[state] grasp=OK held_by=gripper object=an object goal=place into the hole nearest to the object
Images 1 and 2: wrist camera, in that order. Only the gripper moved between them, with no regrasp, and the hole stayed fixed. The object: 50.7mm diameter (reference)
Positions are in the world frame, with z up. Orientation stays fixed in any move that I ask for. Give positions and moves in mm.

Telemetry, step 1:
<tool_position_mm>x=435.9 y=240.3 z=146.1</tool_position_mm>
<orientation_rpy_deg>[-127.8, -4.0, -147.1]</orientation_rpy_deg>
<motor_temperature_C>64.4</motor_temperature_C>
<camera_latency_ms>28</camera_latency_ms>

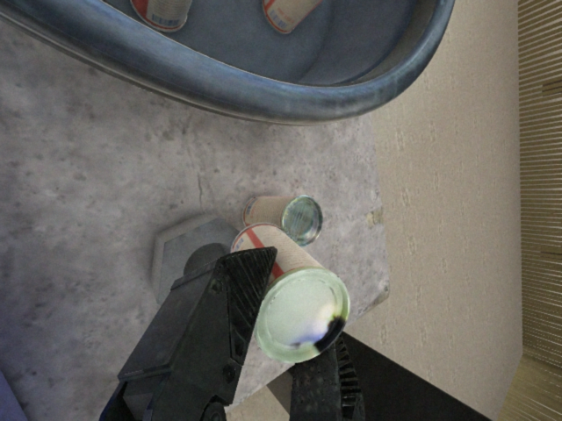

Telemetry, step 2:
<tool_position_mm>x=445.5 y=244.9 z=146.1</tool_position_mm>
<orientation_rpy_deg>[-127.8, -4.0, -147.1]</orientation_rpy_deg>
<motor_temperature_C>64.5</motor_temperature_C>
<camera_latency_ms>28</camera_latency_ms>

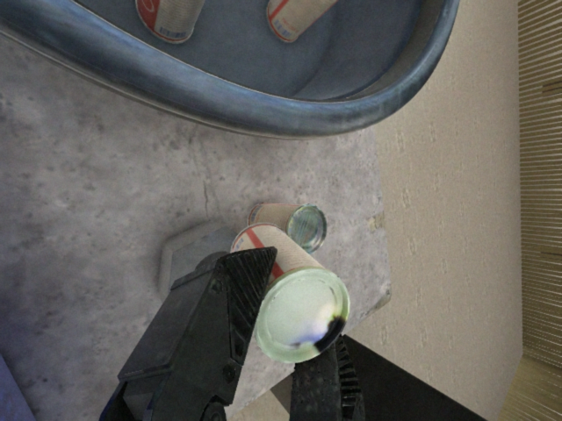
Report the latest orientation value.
[-127.8, -4.0, -147.1]
